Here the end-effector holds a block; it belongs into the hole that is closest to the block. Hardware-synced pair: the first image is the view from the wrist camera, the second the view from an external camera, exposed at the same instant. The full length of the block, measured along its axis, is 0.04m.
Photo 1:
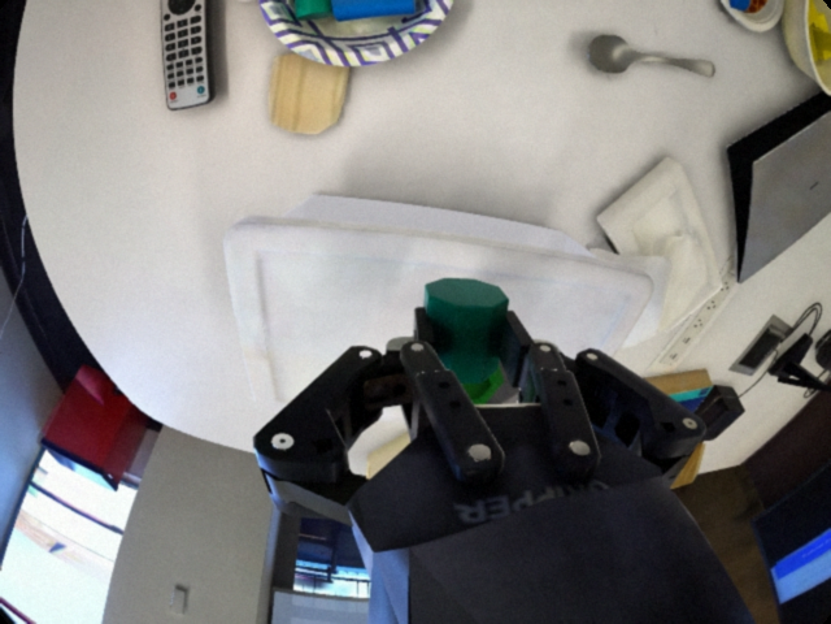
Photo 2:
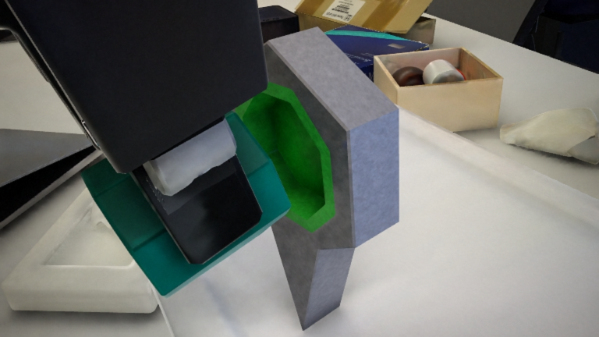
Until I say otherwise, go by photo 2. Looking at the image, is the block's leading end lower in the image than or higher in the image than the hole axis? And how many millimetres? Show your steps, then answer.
Leading end at [249, 158], hole at [281, 157]
Gap along the axis ≈ 11.8 mm
Pushed straight in, it lands at [282, 144]
Its miss has a component of 11.5 px toward the top of the picture
Scale that way ≈ 3.32 px/mm
Offset = 11.5 / 3.32 = 3.5 mm
So: Higher, 3.5 mm
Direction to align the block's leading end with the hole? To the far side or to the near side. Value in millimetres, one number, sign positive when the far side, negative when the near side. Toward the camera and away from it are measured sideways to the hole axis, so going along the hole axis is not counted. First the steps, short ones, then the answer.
Photo 2: leading end at [249, 158], hole at [281, 157]
Photo 1: leading end at [458, 363], hole at [458, 371]
Let g be the gap along the axis, d the offset away from photo 2's camera, and s the offset downward in photo 2
s ≈ -3.5 mm
In photo 2 it looks 8.5 mm out along the axis: 0.87 g + 0.49 d + 0.01 s = 8.5
In photo 1 it looks -0.3 mm across the axis (right is positive): 0.74 d - 0.67 s = -0.3
Solving: g = 11.8 mm, d = -3.6 mm
So: 3.6
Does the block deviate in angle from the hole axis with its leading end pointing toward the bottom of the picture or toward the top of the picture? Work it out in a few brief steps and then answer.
Leading end at [249, 158]
30 mm back along its center line: [157, 217]
If it were straight, that would be at [151, 199]
The difference has a component of 19.8 px toward the bottom of the picture
At about 3.82 px/mm, that's 19.8 / 3.82 = 5.2 mm
Its back end leans asin(5.2 / 30) = 10° that way, so its leading end points toward the top of the picture
So: Up
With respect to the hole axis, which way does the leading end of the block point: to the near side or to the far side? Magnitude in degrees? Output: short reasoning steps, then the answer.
If it were straight, the block would be seen about 64° from end-on
It's seen about 76° from end-on
Its back end leans 76 - 64 = 12° to the far side, so its leading end points to the near side
So: Near side, 12°
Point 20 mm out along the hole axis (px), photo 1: [460, 345]
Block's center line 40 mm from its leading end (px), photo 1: [466, 290]
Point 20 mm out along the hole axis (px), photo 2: [224, 182]
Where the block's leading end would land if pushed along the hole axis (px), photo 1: [457, 378]
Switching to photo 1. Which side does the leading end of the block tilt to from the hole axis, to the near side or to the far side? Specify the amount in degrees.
Near side, 15°
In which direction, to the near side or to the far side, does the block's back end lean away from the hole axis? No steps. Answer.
Far side
